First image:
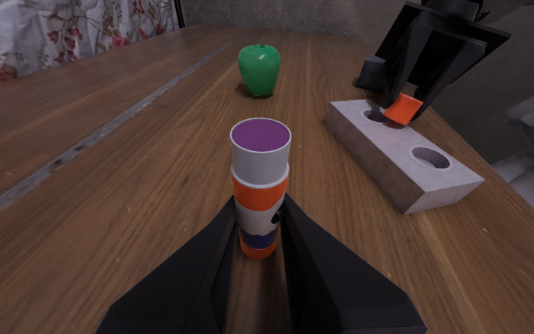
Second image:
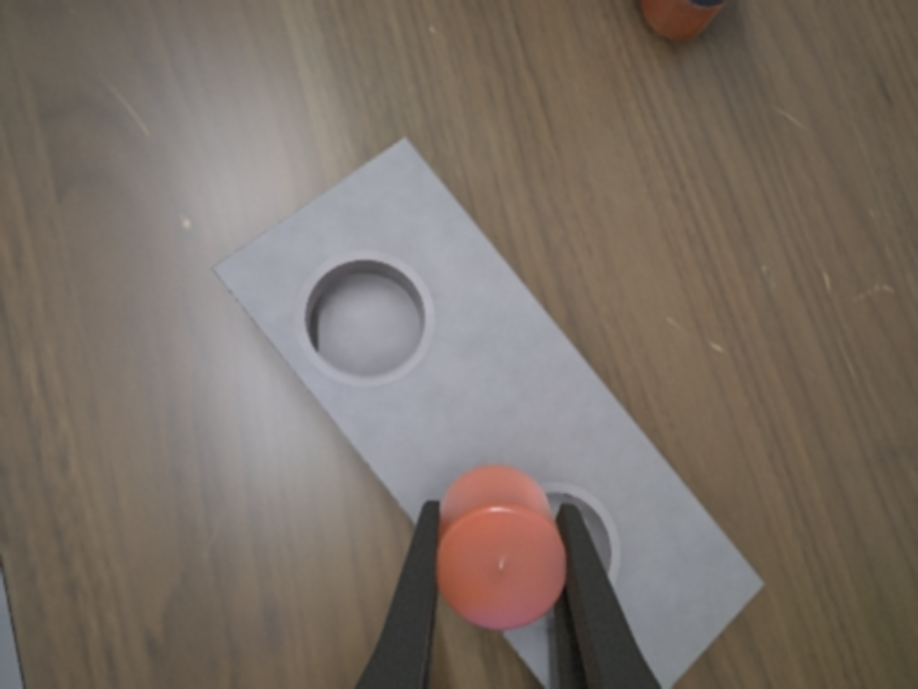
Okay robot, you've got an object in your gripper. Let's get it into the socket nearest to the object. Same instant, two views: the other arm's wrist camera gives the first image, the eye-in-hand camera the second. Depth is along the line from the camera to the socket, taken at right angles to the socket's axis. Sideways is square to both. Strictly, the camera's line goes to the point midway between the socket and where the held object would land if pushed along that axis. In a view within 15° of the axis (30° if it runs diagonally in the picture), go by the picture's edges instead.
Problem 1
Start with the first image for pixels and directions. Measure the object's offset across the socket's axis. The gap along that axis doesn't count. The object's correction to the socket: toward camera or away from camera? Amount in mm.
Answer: Away from camera, 6.5 mm.

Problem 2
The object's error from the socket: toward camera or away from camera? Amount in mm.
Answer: Toward camera, 6.5 mm.

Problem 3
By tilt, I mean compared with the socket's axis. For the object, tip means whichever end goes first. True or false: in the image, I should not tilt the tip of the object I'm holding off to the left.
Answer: True

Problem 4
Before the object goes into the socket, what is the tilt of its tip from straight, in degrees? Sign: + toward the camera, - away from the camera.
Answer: +16°

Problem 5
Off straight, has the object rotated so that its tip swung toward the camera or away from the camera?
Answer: Toward the camera

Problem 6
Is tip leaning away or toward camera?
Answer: toward

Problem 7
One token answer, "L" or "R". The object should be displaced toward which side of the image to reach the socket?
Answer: L
